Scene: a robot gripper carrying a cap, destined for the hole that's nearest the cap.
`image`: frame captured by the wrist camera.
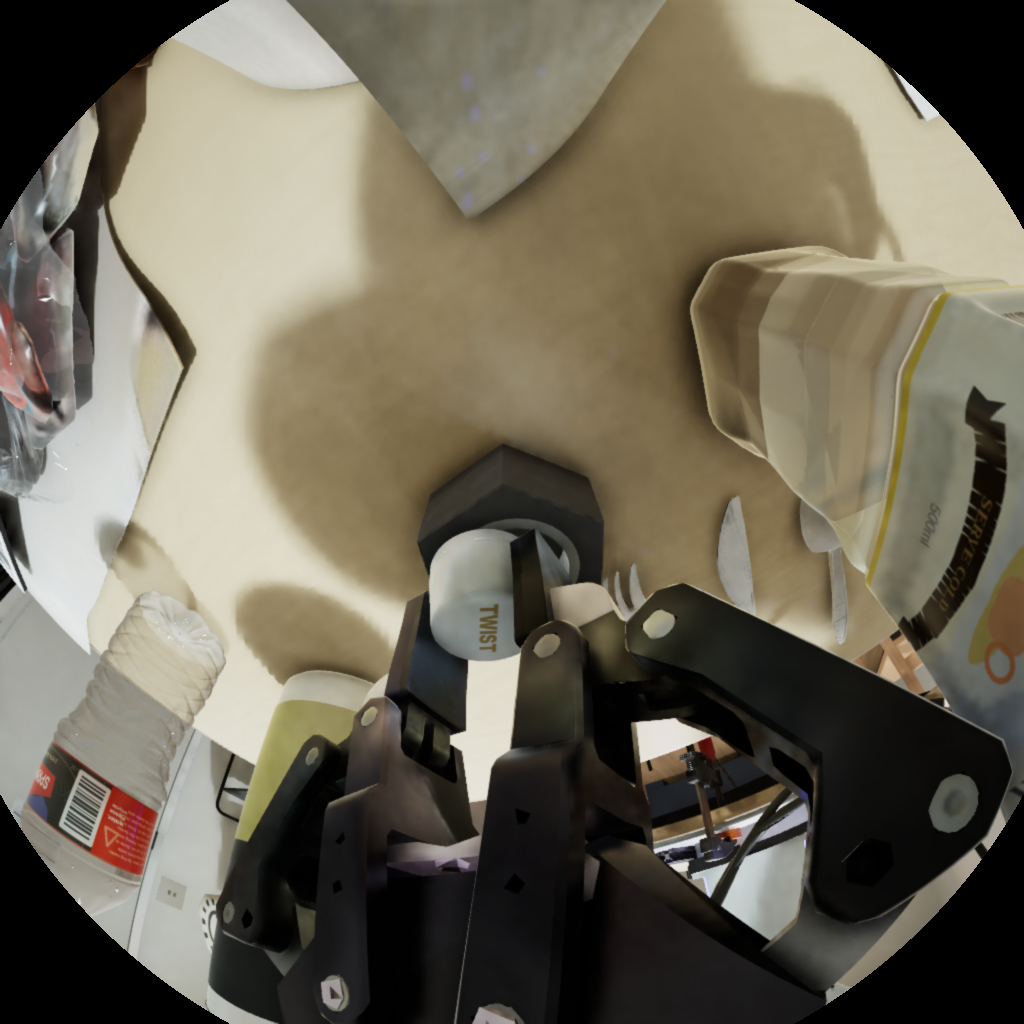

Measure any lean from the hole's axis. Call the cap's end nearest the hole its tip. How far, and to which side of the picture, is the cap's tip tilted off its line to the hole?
5° to the left
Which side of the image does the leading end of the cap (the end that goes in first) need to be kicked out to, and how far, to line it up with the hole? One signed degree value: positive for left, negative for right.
-5°
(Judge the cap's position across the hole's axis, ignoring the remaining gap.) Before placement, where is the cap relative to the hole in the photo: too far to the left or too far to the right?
It's too far to the left.
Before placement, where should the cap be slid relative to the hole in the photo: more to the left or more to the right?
It should be slid more to the right.
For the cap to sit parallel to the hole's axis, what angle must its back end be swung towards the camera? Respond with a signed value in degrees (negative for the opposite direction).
1
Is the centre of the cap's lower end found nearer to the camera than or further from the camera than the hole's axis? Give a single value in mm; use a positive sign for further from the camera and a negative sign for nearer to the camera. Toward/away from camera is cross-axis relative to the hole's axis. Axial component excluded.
-1.9
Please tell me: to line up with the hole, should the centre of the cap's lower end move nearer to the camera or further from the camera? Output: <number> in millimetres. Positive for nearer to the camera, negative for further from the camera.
-1.9
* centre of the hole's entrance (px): (515, 573)
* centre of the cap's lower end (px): (483, 573)
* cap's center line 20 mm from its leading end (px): (487, 625)
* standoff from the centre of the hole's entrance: 2.0 mm
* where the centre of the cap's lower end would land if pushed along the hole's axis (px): (484, 568)
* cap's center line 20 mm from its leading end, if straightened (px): (480, 625)
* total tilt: 5 degrees
